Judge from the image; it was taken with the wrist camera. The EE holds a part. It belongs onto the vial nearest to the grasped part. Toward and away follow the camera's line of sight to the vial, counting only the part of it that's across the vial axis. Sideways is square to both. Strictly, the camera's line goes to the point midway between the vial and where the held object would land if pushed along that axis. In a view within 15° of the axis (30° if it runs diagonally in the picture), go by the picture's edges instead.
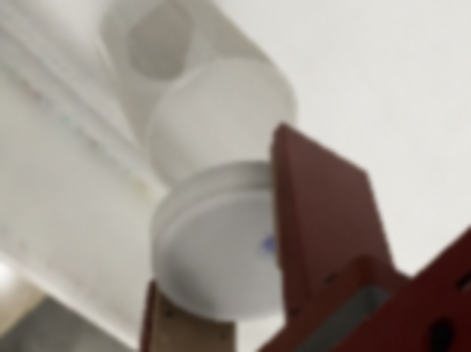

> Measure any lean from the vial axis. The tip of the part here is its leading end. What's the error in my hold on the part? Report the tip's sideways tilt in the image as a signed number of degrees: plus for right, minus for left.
16°
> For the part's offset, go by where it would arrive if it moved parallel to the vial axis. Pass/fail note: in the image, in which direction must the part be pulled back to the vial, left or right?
Right
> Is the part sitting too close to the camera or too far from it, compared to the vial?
Too far
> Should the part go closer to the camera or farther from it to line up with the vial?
Closer
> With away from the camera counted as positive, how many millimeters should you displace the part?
-10 mm
